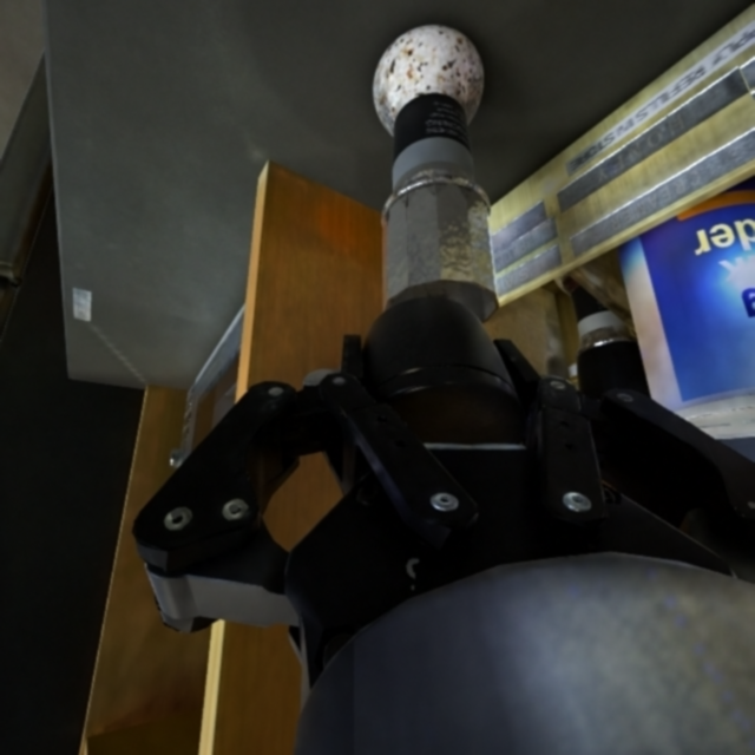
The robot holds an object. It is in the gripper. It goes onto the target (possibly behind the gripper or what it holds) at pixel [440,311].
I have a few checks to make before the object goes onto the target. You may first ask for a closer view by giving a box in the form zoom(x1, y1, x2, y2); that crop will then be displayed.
zoom(190, 140, 510, 460)
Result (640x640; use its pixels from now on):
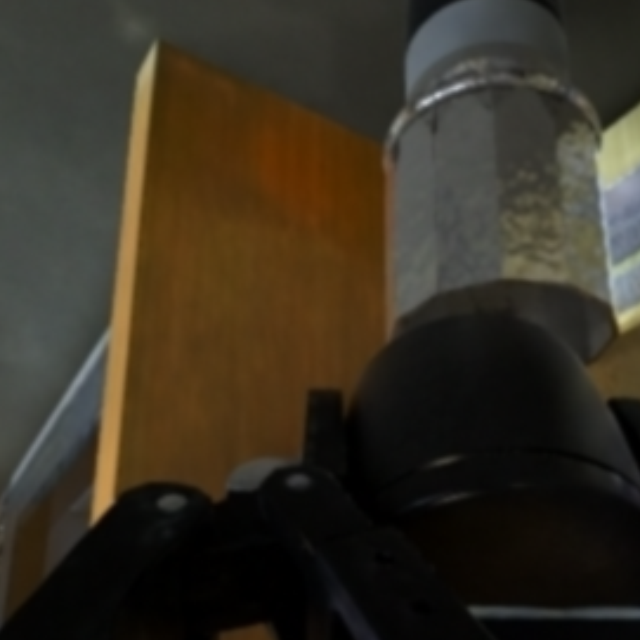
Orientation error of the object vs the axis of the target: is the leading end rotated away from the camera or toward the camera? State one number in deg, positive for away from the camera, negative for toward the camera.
25
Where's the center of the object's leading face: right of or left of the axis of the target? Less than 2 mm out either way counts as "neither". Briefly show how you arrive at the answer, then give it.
Leading end at [467, 412], target at [501, 342]
Gap along the axis ≈ 16.4 mm
Pushed straight on, it lands at [464, 343]
Its miss has a component of 37.5 px left
Scale that way ≈ 4.61 px/mm
Offset = 37.5 / 4.61 = 8.1 mm
Final answer: left
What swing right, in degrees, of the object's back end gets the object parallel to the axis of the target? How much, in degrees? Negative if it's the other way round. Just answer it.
-5
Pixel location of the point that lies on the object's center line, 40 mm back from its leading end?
[492, 559]
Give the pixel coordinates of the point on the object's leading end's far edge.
[479, 493]
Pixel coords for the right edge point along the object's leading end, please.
[589, 396]
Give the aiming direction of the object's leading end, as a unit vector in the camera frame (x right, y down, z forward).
[-0.03, -0.71, 0.70]
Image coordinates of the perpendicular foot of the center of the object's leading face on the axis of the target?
[506, 411]
